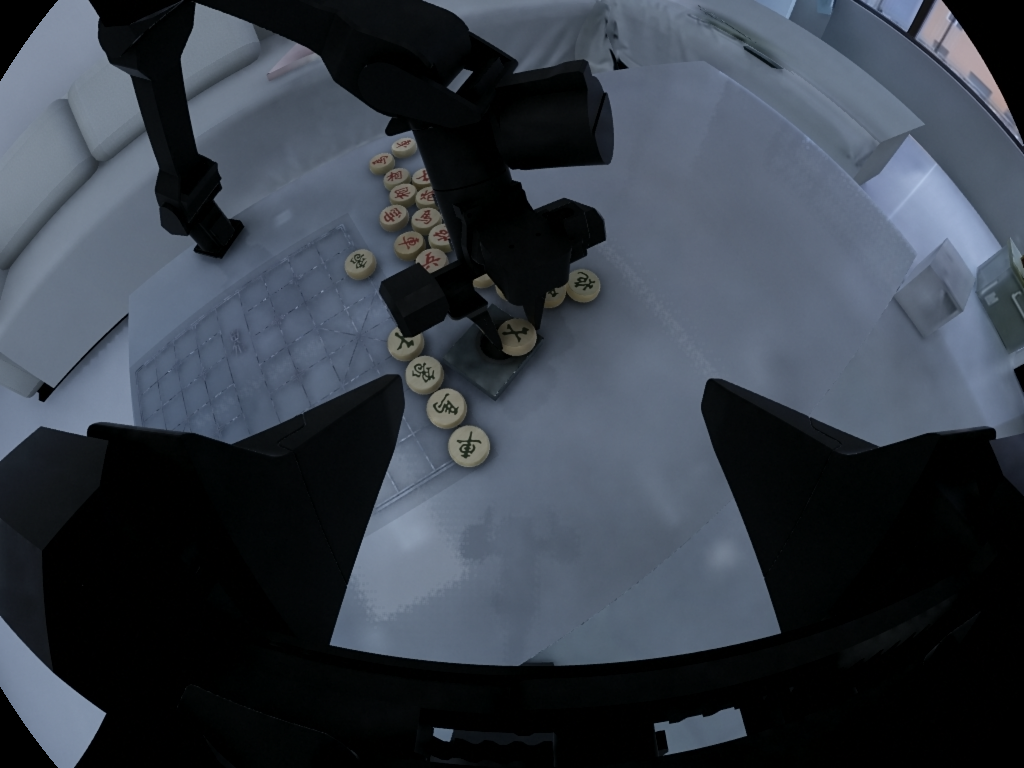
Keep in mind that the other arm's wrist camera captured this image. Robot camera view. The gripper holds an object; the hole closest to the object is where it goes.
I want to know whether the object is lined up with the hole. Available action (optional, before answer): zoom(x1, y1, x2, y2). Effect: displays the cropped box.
zoom(460, 270, 590, 400)
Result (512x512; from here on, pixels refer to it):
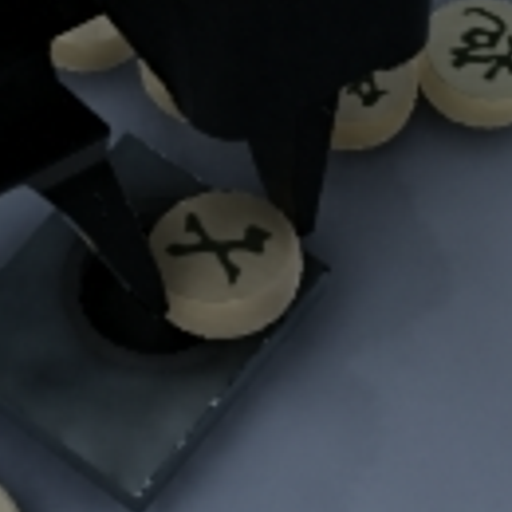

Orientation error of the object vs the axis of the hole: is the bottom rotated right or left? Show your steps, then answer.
Bottom at [225, 280]
10 mm back along its center line: [221, 254]
If it were straight, that would be at [226, 261]
The difference has a component of 4.4 px left
At about 4.32 px/mm, that's 4.4 / 4.32 = 1.0 mm
Its tail end leans asin(1.0 / 10) = 6° that way, so its bottom points right
So: Right

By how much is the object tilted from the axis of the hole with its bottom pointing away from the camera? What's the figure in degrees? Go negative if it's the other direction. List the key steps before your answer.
If it were straight, the object would be seen about 26° from end-on
It's seen about 38° from end-on
Its tail end leans 38 - 26 = 12° farther from the camera, so its bottom points closer to the camera
So: -12

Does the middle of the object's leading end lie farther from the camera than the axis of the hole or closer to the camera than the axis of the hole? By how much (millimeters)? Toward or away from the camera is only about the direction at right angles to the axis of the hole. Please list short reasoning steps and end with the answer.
Bottom at [225, 280], hole at [157, 281]
Gap along the axis ≈ 4.5 mm
Pushed straight in, it lands at [225, 289]
Its miss has a component of 9.4 px closer to the camera
Scale that way ≈ 3.74 px/mm
Offset = 9.4 / 3.74 = 2.5 mm
So: Closer, 2.5 mm

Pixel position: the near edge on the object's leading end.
[226, 340]

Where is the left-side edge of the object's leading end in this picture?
[152, 287]

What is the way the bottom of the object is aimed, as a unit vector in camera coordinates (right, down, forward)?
[0.11, 0.53, 0.84]

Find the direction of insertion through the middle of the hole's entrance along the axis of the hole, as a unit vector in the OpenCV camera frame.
[0.00, 0.35, 0.94]

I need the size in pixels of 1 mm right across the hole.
4.2

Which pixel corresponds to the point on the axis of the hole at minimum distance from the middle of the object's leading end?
[157, 272]
